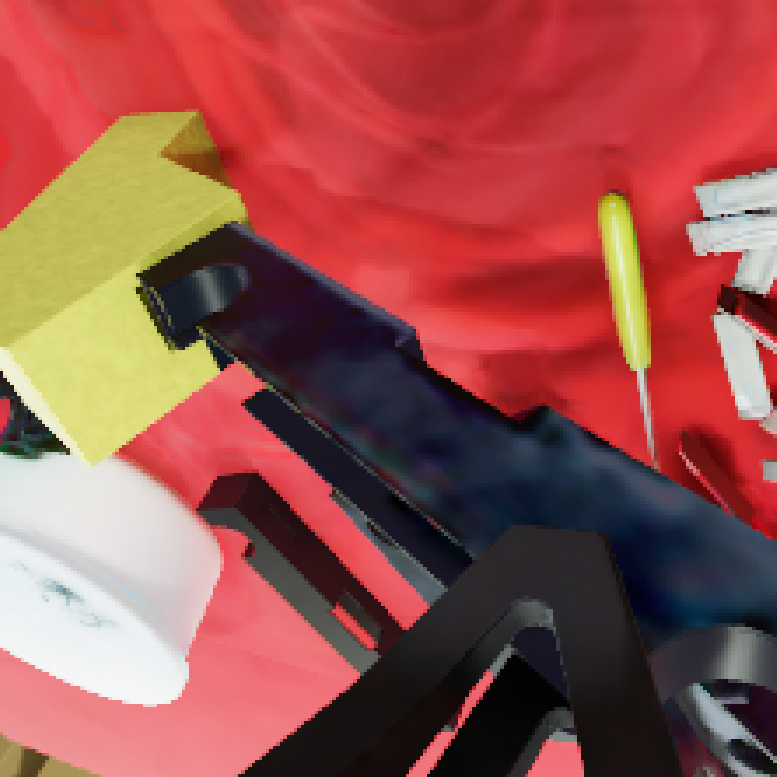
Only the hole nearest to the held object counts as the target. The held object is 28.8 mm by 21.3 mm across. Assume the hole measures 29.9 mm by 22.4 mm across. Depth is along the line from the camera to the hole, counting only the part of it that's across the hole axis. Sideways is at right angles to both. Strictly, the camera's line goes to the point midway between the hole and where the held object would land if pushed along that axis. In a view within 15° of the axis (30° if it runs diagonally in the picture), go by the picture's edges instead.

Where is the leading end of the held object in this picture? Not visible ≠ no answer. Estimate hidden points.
(201, 280)
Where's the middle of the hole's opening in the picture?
(199, 289)
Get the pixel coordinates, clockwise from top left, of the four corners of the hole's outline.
(134, 288), (228, 224), (258, 290), (171, 353)
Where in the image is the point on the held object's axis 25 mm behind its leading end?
(246, 313)
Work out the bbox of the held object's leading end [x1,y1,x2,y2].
[135, 218, 260, 341]
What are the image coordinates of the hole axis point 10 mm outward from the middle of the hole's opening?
(219, 302)
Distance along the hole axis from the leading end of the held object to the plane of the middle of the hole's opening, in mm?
2.7 mm
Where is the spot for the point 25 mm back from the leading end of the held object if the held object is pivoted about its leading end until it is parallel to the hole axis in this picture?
(254, 312)
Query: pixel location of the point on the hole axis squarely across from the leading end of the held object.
(205, 293)
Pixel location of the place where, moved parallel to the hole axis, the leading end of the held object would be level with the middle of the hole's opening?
(195, 277)
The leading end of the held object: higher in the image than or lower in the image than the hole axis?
higher
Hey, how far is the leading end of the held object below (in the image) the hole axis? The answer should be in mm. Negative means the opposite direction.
-2.3
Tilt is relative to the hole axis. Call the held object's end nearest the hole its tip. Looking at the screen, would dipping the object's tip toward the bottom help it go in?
Yes
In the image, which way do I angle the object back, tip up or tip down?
Tip down
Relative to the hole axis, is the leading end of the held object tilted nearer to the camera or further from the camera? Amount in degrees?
4° further
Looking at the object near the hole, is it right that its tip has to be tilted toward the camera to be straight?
Yes
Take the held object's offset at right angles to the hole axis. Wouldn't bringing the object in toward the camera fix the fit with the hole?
No
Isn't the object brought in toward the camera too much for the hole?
Yes
